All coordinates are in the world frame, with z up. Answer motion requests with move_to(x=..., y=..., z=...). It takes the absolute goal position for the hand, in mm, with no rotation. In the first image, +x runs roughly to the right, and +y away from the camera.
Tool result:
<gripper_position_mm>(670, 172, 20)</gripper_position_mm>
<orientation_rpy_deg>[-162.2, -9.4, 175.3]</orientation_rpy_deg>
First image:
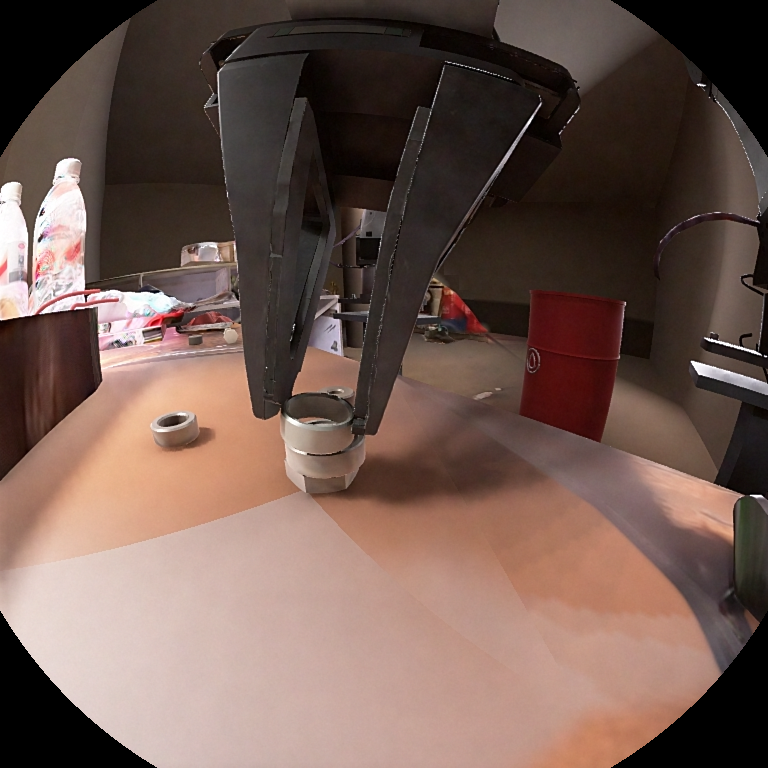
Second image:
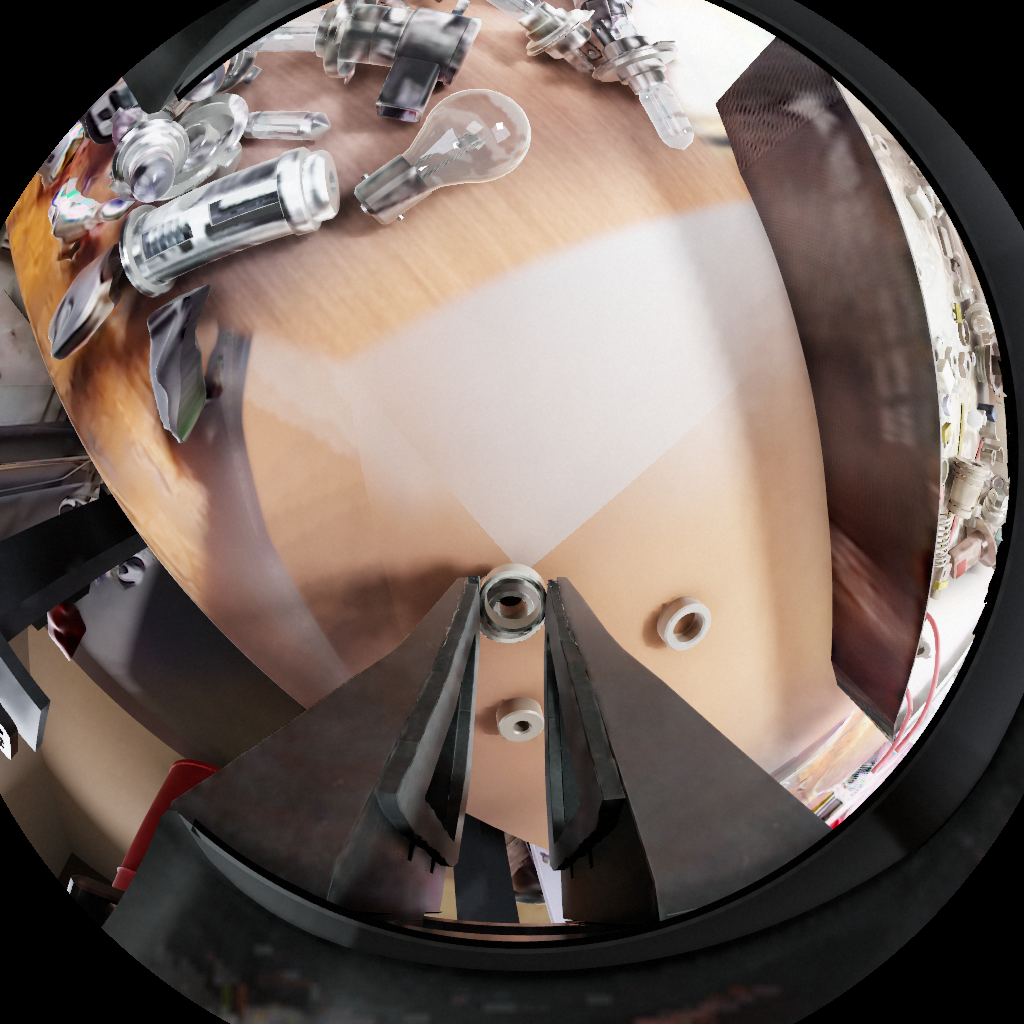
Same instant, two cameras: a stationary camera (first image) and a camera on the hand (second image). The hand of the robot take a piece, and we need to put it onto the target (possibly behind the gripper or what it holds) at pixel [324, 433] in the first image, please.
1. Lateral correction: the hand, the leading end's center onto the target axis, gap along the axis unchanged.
move_to(x=671, y=180, z=20)
